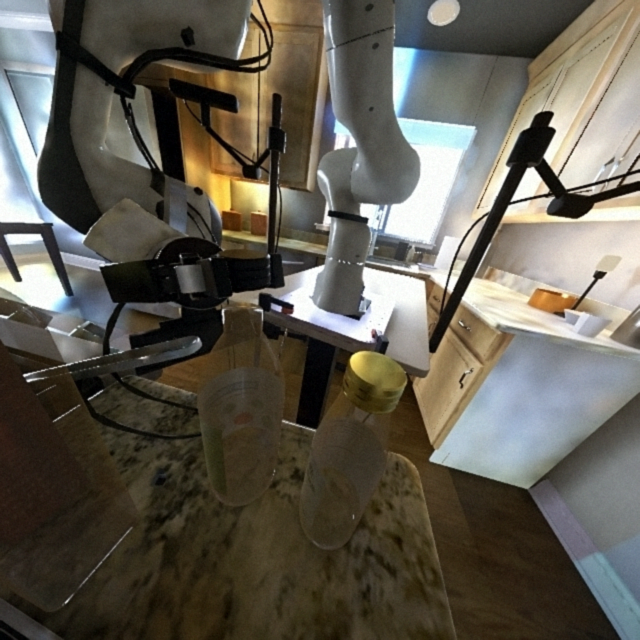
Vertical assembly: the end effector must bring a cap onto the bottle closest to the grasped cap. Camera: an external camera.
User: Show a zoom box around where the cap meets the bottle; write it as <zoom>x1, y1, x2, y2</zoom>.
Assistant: <zoom>170, 240, 290, 360</zoom>
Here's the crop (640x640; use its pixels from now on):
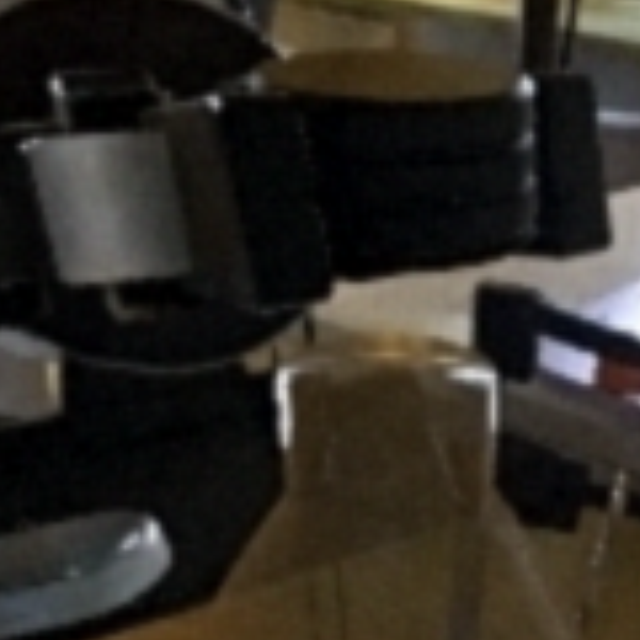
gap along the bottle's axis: 17.9 mm
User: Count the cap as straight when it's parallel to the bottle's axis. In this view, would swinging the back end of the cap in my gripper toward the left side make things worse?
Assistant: Yes
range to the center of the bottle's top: 14.4 cm
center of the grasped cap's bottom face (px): [406, 231]
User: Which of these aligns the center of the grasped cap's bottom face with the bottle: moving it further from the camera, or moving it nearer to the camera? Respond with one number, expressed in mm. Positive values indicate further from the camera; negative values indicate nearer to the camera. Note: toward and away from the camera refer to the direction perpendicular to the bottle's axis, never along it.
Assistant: -0.9
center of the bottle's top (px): [391, 371]
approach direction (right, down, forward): [-0.16, 0.89, 0.44]
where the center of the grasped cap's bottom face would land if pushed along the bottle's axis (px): [407, 369]
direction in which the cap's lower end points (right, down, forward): [-0.09, 0.88, 0.46]
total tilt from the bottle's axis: 3.9°
